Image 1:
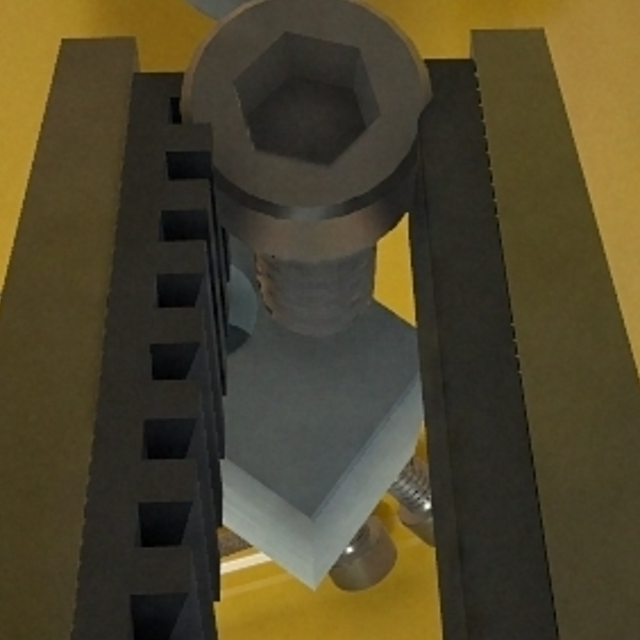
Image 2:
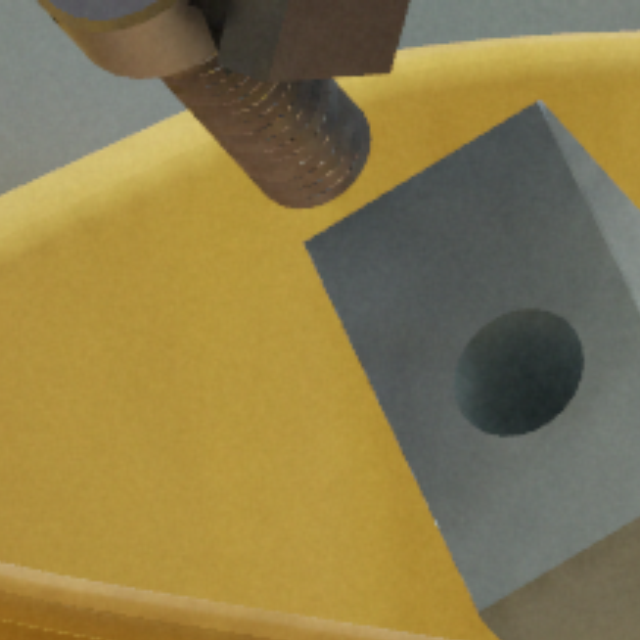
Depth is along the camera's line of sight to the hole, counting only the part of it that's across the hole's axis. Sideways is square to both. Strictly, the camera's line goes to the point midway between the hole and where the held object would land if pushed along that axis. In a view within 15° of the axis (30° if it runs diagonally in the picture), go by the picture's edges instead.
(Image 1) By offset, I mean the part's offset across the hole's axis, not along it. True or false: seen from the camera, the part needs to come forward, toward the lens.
False

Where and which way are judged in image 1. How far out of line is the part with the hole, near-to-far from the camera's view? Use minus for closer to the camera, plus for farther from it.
-4.5 mm

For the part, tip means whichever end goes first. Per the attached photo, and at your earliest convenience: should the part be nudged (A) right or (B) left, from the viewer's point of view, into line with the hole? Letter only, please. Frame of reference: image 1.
B

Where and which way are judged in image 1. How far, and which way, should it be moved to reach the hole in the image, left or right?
8.0 mm left
